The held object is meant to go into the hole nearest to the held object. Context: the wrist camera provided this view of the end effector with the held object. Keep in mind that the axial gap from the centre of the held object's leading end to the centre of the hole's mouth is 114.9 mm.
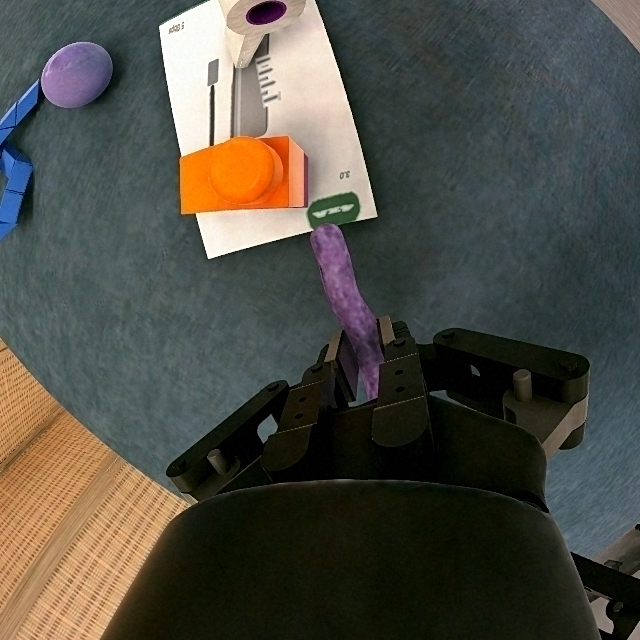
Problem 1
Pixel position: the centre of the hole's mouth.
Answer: (266, 13)

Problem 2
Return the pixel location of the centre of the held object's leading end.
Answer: (322, 224)

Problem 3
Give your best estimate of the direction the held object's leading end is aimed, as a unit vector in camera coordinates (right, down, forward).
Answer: [-0.30, -0.90, -0.31]

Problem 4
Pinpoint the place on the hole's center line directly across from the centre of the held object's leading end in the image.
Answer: (339, 219)

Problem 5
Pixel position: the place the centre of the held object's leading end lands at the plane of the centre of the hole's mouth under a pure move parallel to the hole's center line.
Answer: (252, 22)

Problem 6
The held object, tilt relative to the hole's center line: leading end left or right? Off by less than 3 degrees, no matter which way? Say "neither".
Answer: neither

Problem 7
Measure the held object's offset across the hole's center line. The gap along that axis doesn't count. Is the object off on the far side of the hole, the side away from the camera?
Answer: Yes

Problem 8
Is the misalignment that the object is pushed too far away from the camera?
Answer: Yes

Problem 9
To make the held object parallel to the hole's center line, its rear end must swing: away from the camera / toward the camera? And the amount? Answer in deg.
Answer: 1 degree toward
